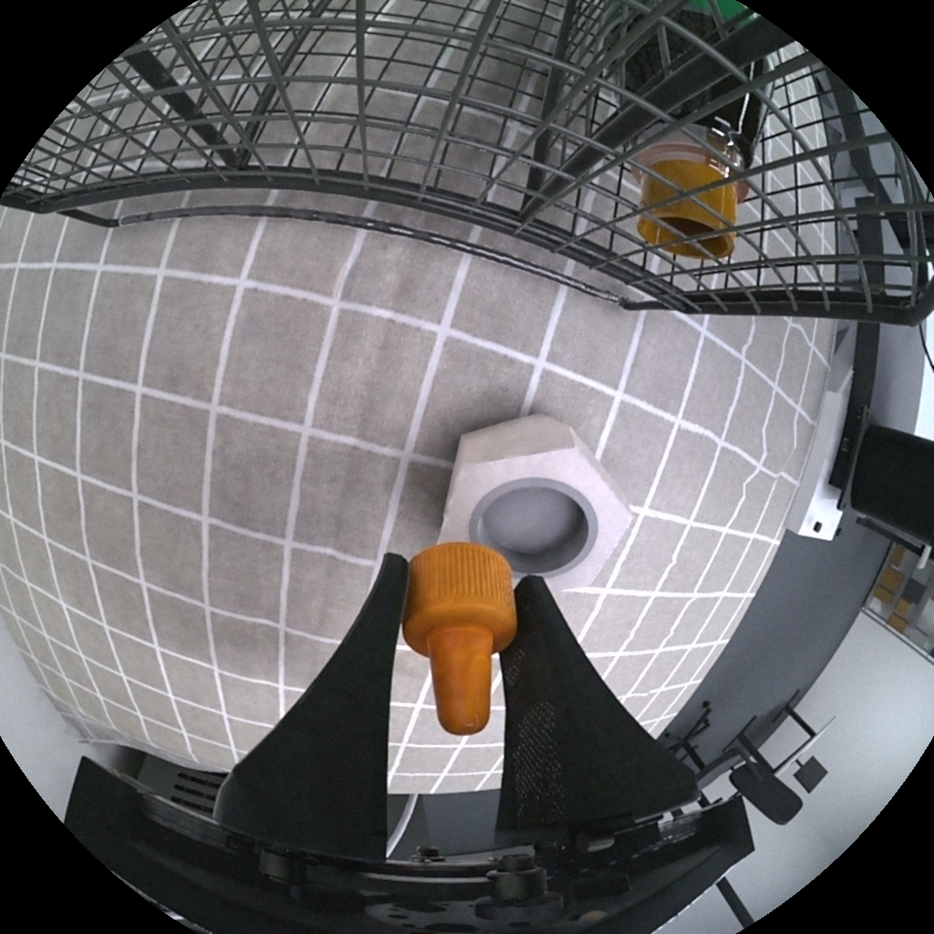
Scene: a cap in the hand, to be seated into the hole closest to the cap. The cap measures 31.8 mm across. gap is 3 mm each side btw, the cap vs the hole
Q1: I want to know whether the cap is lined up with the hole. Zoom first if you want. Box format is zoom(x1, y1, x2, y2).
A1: zoom(280, 390, 660, 770)
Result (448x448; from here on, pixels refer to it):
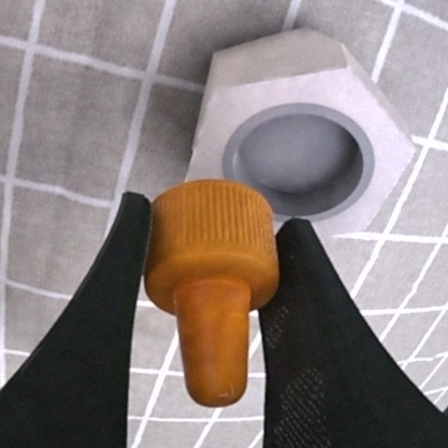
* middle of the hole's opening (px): (298, 169)
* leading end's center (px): (208, 224)
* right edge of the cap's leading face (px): (272, 221)
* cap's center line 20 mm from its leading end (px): (212, 292)
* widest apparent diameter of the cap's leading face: 129 px
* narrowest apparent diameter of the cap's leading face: 84 px
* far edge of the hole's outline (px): (290, 216)
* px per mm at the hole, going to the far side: 2.8
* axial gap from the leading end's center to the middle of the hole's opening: 24.2 mm
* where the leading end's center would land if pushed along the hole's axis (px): (221, 164)
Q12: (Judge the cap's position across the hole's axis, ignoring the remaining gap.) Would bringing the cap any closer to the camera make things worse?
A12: No
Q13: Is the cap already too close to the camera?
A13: No
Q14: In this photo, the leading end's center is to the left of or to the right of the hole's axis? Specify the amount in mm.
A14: 22.1 mm left
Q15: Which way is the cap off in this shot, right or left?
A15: It's off to the left.
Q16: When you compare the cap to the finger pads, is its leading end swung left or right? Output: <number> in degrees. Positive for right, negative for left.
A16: -1
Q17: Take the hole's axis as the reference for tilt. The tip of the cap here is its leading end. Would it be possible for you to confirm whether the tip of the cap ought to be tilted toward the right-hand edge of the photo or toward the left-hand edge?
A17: It ought to be tilted toward the right-hand edge.
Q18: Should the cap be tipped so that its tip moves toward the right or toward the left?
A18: Its tip should move toward the right.
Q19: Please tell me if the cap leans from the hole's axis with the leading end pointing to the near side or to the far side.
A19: near side
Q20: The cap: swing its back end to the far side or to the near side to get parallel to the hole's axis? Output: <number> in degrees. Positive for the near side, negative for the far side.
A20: 3
